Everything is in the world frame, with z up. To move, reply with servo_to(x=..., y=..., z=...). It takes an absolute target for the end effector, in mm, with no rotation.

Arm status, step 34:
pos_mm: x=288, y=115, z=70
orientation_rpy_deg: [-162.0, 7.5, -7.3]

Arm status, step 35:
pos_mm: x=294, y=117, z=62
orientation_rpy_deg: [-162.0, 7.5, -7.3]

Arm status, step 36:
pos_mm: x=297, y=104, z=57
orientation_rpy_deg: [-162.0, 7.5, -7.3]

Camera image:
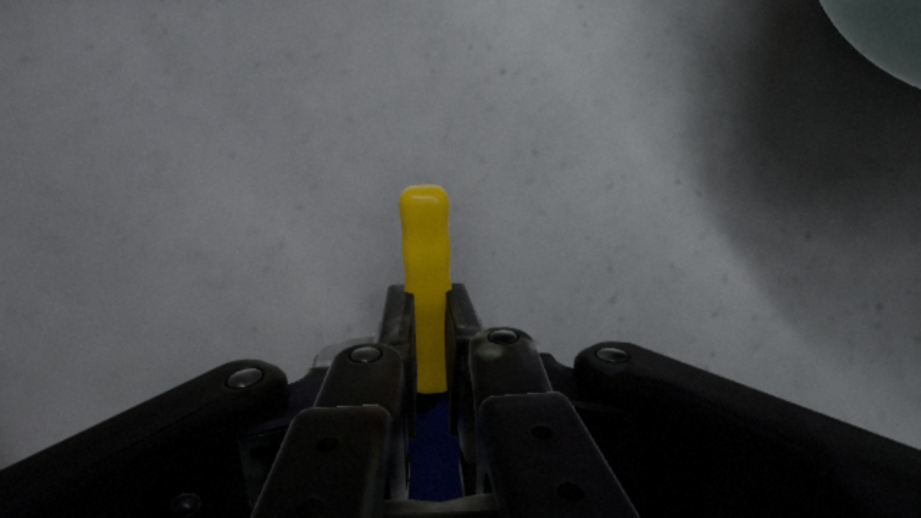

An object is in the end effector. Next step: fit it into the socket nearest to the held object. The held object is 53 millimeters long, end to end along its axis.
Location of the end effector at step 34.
x=288, y=115, z=70
